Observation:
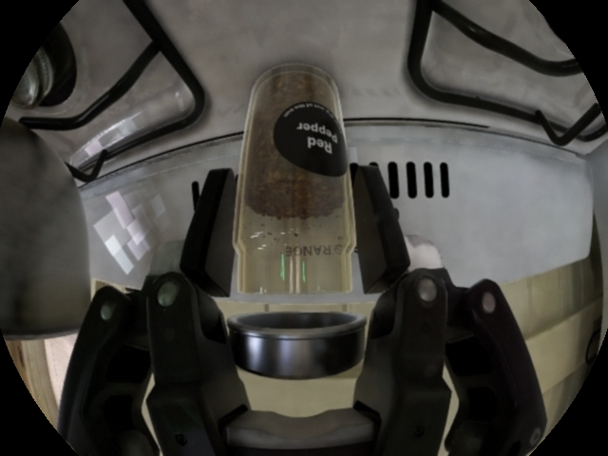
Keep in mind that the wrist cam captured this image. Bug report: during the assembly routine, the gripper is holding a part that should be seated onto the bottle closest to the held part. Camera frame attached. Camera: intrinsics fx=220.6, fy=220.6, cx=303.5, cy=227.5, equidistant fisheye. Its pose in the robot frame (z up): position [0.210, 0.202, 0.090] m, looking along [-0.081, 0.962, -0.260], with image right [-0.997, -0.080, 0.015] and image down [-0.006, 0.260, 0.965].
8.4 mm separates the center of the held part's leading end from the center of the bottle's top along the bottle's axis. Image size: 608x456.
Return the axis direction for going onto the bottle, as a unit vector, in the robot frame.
[0.00, 0.00, -1.00]
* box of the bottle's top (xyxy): [238, 290, 352, 295]
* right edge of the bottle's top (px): (351, 290)
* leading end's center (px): (296, 317)
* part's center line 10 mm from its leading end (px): (297, 346)
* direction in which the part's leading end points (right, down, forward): [-0.02, -0.96, 0.27]

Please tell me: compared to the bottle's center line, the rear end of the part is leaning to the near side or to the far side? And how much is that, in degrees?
near side, 1 degree
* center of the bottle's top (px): (294, 292)

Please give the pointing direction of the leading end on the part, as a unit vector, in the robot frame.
[0.00, 0.01, -1.00]

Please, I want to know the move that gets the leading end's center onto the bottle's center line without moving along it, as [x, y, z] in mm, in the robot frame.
[0.4, 2.0, 0.0]
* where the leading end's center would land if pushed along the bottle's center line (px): (296, 292)
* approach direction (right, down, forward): [-0.02, -0.97, 0.26]
